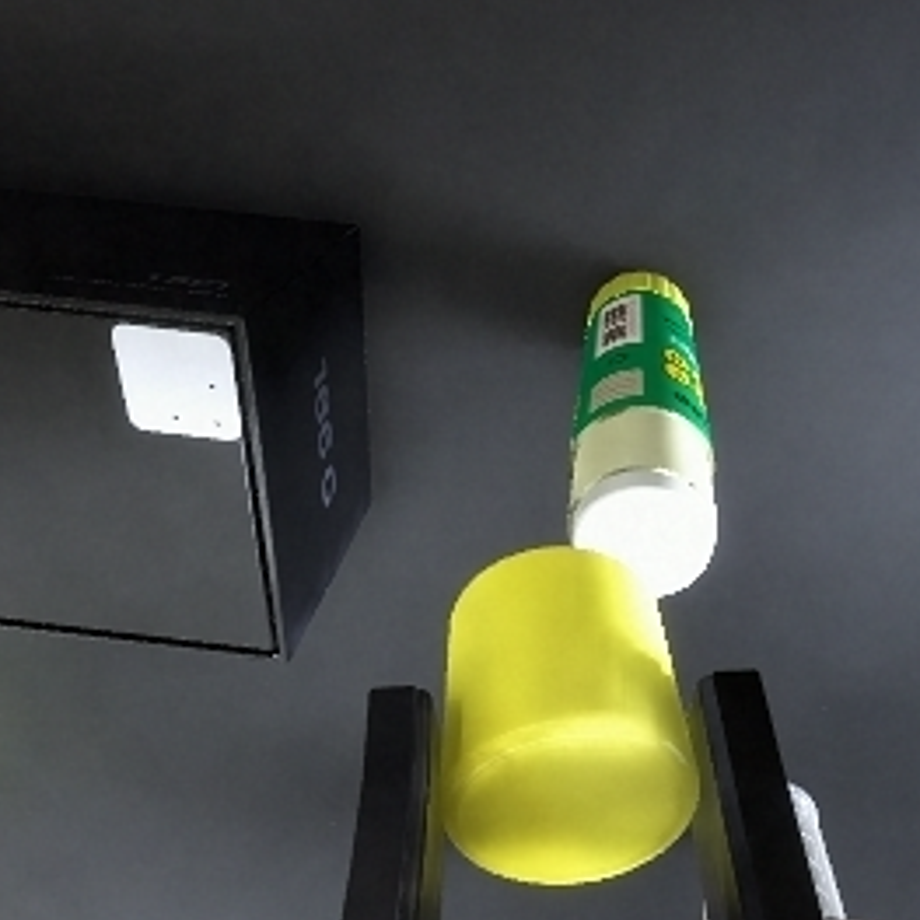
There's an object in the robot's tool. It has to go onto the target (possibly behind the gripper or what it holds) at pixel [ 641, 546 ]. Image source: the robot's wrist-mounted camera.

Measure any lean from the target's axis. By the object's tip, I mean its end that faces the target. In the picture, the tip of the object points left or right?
left

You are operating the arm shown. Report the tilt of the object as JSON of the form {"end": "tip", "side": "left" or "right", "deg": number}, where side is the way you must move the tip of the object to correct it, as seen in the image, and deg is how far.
{"end": "tip", "side": "right", "deg": 9}

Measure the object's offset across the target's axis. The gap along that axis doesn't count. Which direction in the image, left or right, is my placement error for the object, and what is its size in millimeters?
Left, 13.2 mm

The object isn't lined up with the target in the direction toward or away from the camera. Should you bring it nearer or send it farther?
Farther
